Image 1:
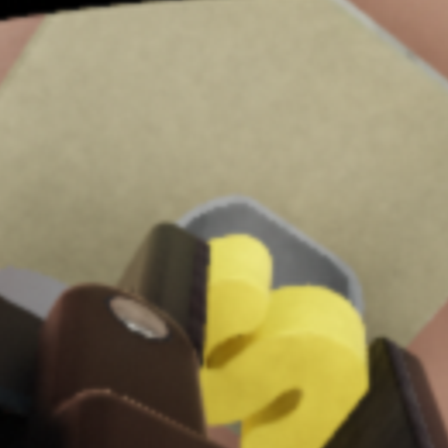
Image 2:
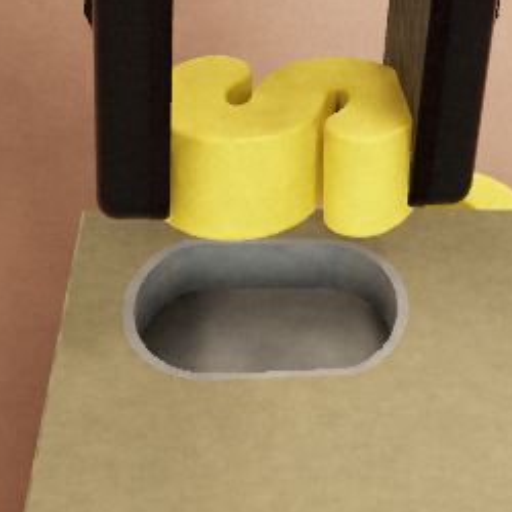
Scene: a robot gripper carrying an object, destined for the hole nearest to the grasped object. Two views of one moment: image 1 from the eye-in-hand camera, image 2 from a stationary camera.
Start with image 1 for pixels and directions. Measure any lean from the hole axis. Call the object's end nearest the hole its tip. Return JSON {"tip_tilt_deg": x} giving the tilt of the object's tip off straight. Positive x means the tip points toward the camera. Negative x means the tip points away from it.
{"tip_tilt_deg": 6.7}

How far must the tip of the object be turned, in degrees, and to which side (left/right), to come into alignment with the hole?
5.3 degrees, left

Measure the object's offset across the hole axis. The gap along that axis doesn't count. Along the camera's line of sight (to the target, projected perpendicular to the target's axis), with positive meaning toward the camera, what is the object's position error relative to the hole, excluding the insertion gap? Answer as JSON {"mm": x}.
{"mm": 2.7}
